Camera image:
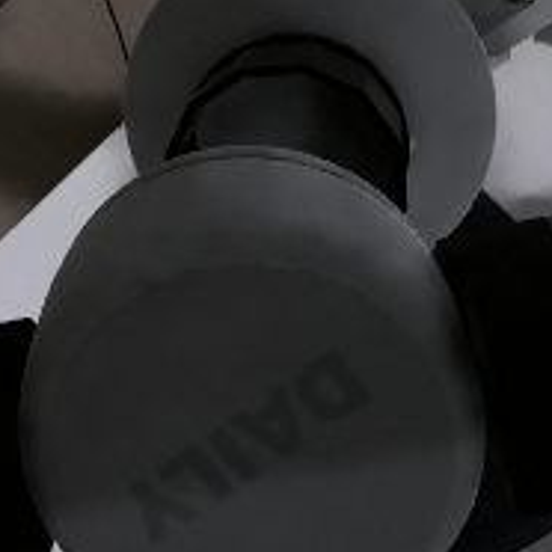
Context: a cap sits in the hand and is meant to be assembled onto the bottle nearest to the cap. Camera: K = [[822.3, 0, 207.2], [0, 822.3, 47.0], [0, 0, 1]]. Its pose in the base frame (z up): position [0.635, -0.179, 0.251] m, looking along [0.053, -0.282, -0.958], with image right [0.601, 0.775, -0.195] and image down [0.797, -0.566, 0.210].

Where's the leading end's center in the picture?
(247, 334)
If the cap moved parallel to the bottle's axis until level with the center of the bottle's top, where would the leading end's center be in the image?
(283, 203)
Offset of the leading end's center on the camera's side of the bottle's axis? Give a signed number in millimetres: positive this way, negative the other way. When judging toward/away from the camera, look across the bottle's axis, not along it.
-3
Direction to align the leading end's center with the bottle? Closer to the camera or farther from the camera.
Closer
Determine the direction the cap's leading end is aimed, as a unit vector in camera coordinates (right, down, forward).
[0.04, -0.17, 0.98]
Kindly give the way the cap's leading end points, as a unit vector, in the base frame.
[-0.06, -0.15, -0.99]
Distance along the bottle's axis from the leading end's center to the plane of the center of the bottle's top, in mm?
34 mm
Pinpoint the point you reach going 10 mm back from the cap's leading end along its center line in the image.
(248, 391)
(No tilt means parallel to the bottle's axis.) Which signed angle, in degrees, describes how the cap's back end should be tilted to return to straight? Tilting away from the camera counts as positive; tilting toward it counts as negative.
+5°
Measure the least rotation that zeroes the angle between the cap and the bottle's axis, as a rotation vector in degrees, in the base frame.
[8, -3, 0]
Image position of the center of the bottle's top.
(283, 181)
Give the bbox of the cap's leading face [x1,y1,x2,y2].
[52, 144, 447, 509]
